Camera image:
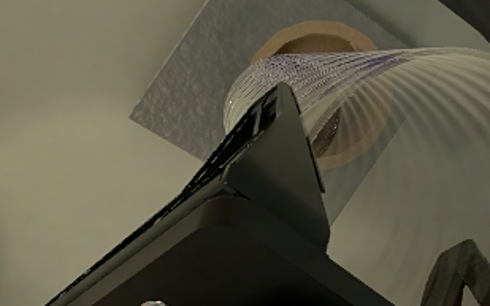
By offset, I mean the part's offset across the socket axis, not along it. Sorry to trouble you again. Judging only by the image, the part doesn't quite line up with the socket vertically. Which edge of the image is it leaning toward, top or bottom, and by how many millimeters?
Bottom, 6.0 mm
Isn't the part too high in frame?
No
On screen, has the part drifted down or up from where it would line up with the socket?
Down
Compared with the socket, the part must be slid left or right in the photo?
Right
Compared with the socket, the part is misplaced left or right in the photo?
Left
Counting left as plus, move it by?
-18.8 mm
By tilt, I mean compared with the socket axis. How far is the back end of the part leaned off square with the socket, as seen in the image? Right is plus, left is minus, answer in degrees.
8°
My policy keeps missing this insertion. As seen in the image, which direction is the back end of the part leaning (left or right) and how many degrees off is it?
Right, 8 degrees
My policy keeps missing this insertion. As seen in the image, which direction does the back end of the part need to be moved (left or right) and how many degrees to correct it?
Left, 8 degrees
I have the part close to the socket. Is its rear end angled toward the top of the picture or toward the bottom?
Top
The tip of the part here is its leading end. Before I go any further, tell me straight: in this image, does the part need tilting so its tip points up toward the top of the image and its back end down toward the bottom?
Yes
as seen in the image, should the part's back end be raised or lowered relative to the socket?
it should be lowered.
